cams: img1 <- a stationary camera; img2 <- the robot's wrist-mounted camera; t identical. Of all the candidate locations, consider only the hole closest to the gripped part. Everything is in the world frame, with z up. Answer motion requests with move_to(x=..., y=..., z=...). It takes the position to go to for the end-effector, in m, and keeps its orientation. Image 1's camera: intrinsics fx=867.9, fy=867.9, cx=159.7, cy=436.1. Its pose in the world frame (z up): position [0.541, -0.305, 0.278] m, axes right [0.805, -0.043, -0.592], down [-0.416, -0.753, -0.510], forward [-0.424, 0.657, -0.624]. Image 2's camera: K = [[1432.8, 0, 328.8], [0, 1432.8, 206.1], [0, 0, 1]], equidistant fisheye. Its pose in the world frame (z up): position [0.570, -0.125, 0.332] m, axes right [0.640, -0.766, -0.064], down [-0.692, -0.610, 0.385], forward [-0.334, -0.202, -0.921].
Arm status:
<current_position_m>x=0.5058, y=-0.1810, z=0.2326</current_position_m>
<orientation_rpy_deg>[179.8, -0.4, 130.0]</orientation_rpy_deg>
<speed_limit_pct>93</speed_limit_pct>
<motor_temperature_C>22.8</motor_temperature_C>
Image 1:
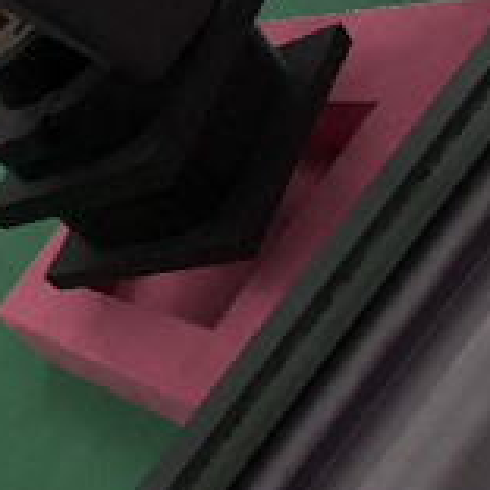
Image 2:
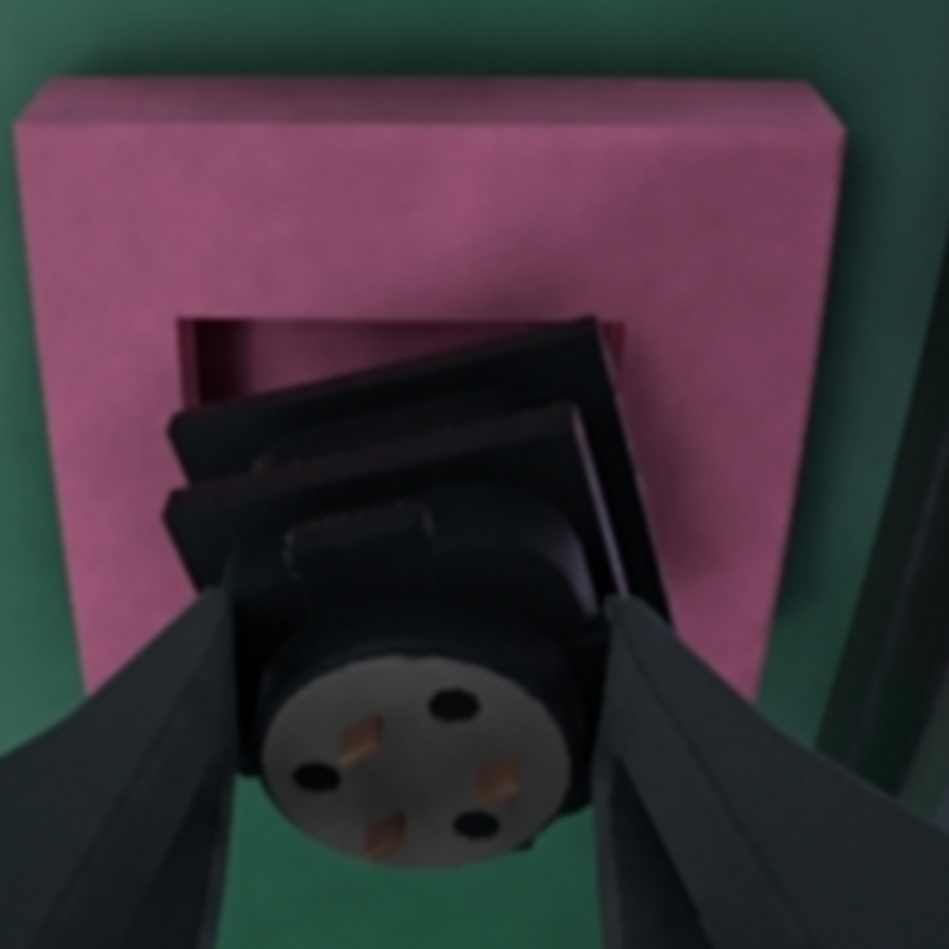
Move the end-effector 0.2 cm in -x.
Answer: move_to(x=0.5038, y=-0.1810, z=0.2326)
